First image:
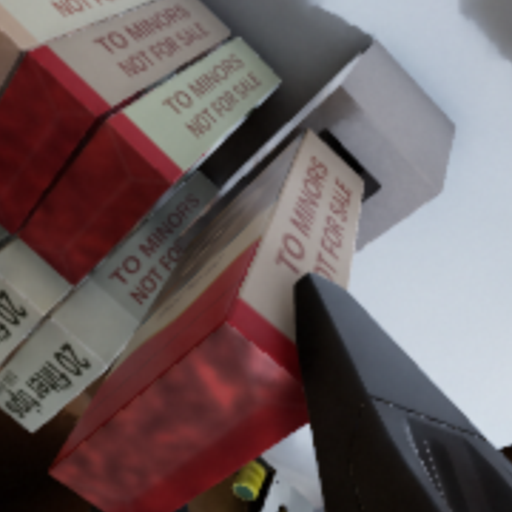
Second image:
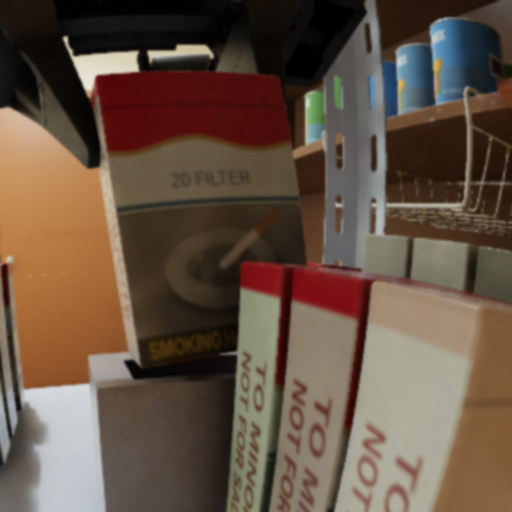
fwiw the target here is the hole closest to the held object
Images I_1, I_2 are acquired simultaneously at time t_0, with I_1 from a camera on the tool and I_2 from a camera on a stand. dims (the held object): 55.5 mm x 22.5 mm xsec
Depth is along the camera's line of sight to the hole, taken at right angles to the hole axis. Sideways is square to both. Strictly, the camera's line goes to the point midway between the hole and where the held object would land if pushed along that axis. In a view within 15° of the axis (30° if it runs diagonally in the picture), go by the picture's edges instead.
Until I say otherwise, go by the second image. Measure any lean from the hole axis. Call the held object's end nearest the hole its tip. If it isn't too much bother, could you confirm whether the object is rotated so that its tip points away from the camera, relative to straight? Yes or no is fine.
No
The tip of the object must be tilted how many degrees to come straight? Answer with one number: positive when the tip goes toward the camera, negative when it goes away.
-1.6°
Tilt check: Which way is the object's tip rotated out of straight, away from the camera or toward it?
The tip is rotated 1.6° toward the camera.
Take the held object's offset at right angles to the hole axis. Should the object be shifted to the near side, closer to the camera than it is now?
No
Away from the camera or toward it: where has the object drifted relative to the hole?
Toward it
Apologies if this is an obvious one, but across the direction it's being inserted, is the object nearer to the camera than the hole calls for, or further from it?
nearer
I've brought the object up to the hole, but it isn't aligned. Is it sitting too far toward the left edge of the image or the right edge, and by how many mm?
The right edge, 2.0 mm
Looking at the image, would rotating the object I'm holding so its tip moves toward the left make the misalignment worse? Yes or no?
No
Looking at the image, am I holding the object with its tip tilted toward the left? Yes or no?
No
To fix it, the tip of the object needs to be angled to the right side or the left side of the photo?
It needs to be angled to the left side.
